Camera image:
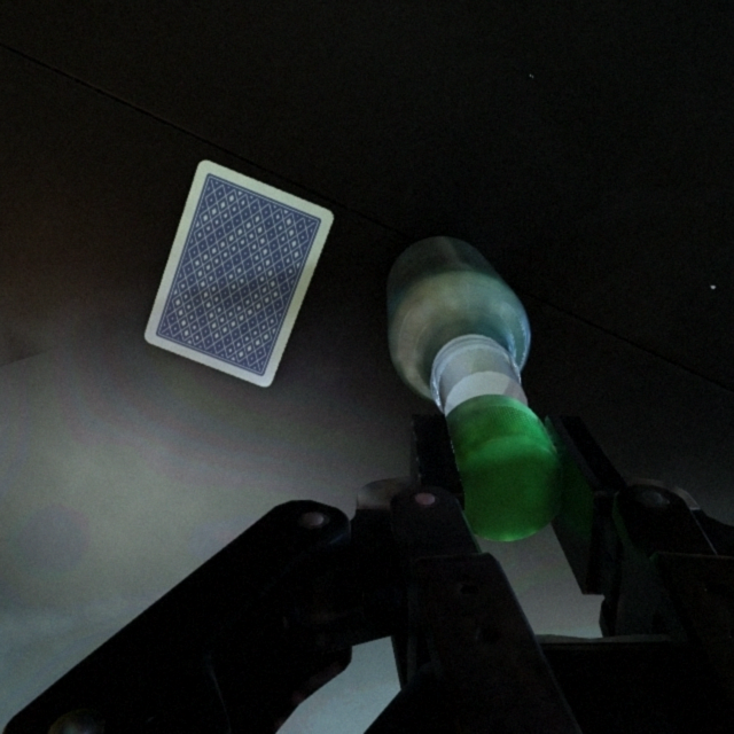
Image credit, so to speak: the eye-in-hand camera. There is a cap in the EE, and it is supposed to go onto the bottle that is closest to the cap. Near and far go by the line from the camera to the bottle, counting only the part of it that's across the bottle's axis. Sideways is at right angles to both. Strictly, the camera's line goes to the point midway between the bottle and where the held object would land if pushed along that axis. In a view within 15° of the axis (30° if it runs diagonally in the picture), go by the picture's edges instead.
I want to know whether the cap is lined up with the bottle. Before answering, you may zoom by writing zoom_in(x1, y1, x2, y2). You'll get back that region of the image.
zoom_in(380, 330, 570, 520)
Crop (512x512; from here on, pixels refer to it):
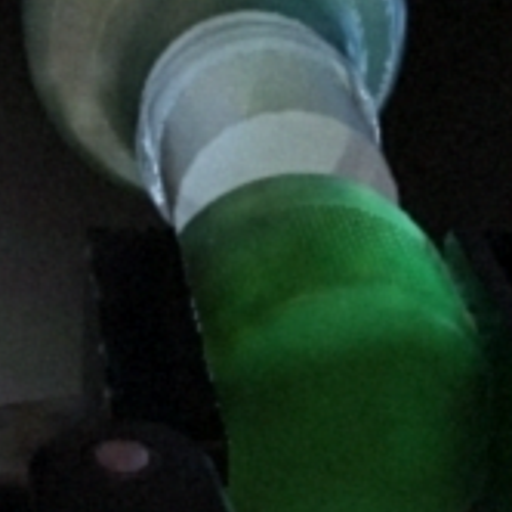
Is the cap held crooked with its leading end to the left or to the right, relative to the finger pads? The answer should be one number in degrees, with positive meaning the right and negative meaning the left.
0
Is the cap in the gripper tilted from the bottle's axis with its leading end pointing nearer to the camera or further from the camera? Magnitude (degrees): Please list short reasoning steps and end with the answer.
If it were straight, the cap would be seen about 24° from end-on
It's seen about 27° from end-on
Its back end leans 27 - 24 = 3° further from the camera, so its leading end points nearer to the camera
Answer: 3° nearer
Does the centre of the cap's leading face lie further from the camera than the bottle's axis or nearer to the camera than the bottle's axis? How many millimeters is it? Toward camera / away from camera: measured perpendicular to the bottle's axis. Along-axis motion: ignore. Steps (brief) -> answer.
Leading end at (294, 306), bottle at (285, 218)
Gap along the axis ≈ 14.0 mm
Pushed straight on, it lands at (274, 247)
Its miss has a component of 24.3 px further from the camera
Scale that way ≈ 10.1 px/mm
Offset = 24.3 / 10.1 = 2.4 mm
Answer: 2.4 mm further
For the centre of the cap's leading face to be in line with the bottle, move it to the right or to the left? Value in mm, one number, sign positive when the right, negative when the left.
1.9
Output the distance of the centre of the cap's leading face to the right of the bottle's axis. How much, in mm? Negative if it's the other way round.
-1.9
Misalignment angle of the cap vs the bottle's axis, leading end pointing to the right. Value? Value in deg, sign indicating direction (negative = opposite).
-1
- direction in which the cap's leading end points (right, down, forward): [-0.01, -0.33, 0.94]
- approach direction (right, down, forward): [0.02, -0.29, 0.96]
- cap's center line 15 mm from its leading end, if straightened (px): (319, 381)
